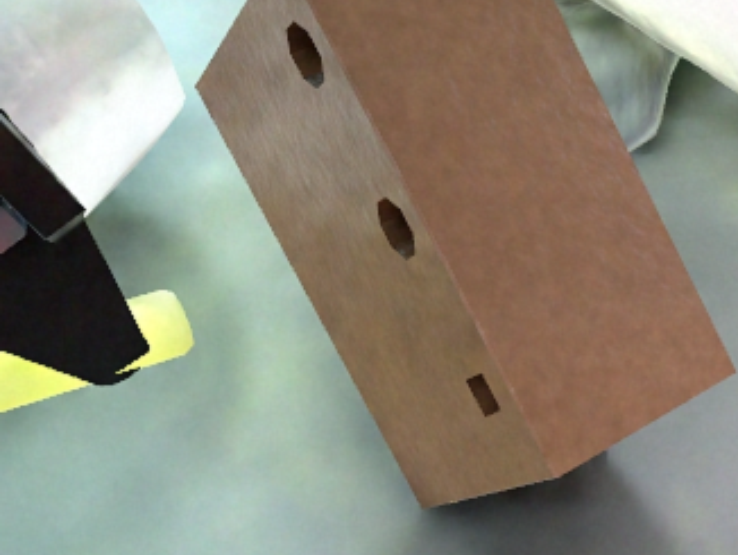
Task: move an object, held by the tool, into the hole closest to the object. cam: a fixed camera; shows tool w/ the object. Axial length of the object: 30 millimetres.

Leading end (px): [185, 318]
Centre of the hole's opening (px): [396, 228]
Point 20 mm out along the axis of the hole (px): [269, 282]

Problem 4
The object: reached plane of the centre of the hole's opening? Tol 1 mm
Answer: No
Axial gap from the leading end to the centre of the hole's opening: 32 mm
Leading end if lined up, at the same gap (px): [185, 318]
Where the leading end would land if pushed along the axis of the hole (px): [396, 228]
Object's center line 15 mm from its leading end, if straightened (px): [72, 367]

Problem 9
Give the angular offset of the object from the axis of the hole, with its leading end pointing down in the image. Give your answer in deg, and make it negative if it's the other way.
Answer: 6

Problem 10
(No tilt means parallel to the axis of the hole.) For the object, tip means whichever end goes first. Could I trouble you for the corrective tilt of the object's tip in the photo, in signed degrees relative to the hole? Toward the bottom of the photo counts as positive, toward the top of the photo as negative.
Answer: -6°

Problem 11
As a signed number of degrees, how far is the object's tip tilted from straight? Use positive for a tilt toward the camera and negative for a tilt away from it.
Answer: -5°
